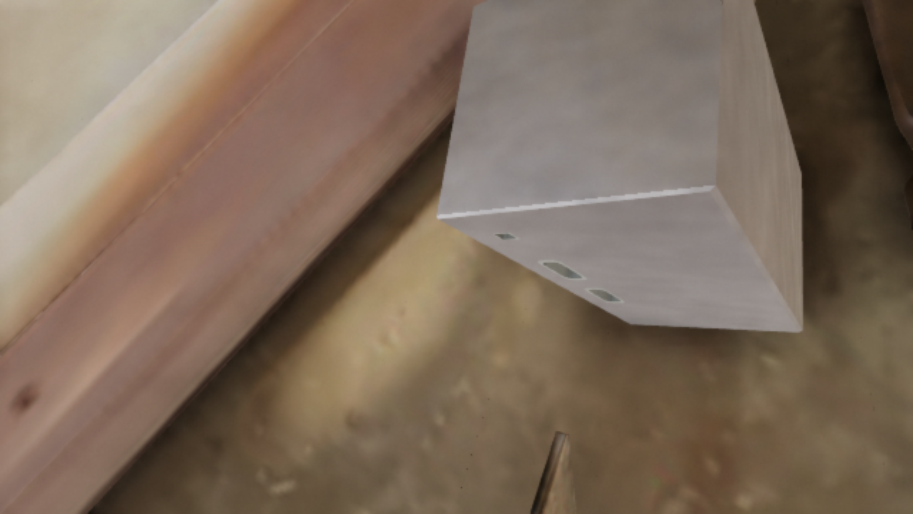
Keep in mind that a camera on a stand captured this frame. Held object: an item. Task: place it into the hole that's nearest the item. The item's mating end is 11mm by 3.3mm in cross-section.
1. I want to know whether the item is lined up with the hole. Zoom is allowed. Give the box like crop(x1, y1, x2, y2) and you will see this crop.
crop(290, 154, 650, 514)
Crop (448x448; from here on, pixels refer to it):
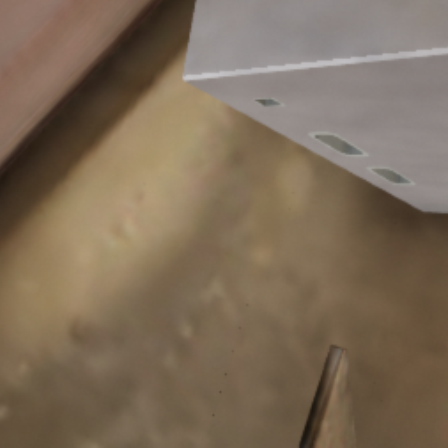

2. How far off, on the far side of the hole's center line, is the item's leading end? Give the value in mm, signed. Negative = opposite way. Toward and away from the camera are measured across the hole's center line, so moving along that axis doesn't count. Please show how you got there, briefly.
Leading end at (338, 346), hole at (339, 145)
Gap along the axis ≈ 29.8 mm
Pushed straight in, it lands at (359, 142)
Its miss has a component of 4.8 px to the near side
Scale that way ≈ 1.63 px/mm
Offset = 4.8 / 1.63 = 2.9 mm
Answer: -2.9

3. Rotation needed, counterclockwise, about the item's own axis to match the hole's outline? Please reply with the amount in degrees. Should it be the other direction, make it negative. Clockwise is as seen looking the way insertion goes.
-11

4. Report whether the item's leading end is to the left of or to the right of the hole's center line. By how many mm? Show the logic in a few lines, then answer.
Leading end at (338, 346), hole at (339, 145)
Gap along the axis ≈ 29.8 mm
Pushed straight in, it lands at (359, 142)
Its miss has a component of 19.7 px right
Scale that way ≈ 6.62 px/mm
Offset = 19.7 / 6.62 = 3.0 mm
Answer: 3.0 mm right

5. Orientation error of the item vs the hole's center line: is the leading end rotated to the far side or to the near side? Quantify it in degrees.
4° to the near side

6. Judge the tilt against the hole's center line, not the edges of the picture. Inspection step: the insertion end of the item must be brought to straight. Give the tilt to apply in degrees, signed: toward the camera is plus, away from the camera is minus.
-4°
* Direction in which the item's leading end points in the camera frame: [0.16, -0.97, 0.18]
